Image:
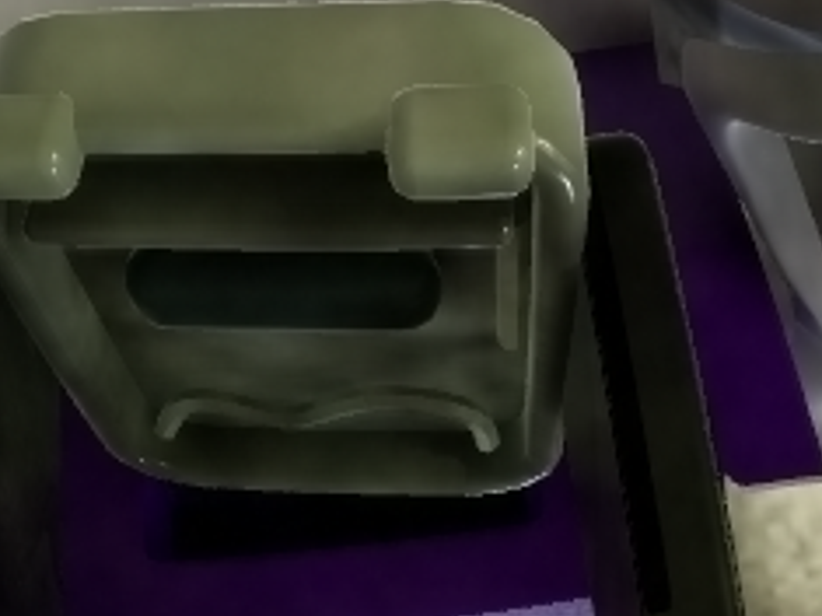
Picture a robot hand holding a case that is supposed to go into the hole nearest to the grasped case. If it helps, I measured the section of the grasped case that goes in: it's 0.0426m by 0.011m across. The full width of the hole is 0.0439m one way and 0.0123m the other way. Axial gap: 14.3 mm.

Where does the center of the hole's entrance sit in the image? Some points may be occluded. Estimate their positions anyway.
(339, 495)

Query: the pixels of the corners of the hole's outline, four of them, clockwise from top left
(144, 462), (528, 419), (546, 519), (144, 562)

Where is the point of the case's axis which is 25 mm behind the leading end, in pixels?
(312, 322)

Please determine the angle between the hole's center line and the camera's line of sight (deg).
20

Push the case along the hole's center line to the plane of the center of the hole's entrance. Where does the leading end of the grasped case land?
(354, 495)

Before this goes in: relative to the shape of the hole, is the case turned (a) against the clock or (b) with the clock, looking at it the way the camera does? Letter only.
b

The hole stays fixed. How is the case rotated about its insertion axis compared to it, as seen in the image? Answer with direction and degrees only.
clockwise 9 degrees

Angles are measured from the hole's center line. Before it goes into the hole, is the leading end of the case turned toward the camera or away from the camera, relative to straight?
toward

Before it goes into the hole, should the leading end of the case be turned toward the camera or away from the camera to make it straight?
away

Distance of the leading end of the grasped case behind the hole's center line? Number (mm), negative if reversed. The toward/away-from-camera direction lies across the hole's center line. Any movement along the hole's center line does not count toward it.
-0.4

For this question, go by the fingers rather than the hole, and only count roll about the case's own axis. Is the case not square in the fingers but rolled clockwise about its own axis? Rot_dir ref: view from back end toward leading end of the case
yes

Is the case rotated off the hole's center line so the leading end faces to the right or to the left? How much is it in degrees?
1° right

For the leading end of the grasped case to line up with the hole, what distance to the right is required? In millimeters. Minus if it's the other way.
-1.6
